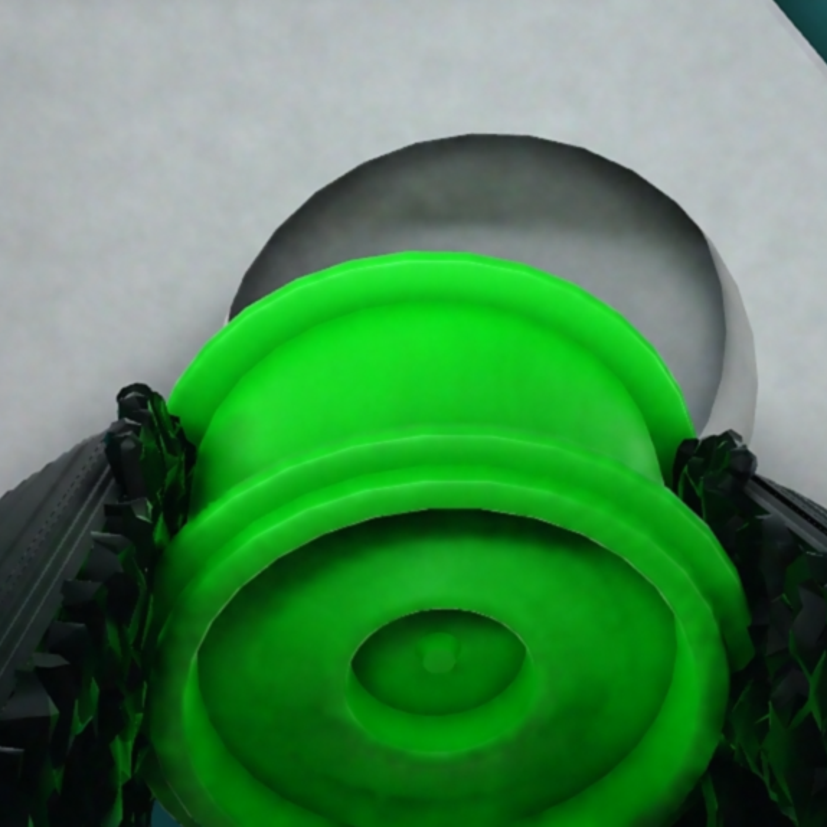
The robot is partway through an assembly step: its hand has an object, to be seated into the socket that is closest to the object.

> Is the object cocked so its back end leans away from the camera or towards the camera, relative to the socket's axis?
away
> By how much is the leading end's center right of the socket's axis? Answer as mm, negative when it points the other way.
-5
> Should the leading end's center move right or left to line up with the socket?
right
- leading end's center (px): (425, 478)
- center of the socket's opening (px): (488, 403)
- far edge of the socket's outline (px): (514, 642)
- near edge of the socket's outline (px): (459, 134)
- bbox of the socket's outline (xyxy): [213, 135, 756, 643]
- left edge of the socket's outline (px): (216, 434)
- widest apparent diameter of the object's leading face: 538 px
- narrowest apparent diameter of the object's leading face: 436 px
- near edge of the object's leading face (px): (393, 241)
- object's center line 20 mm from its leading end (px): (441, 693)
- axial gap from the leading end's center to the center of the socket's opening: 12 mm
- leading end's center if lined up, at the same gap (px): (499, 471)
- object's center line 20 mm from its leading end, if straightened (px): (434, 626)
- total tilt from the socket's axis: 13 deg
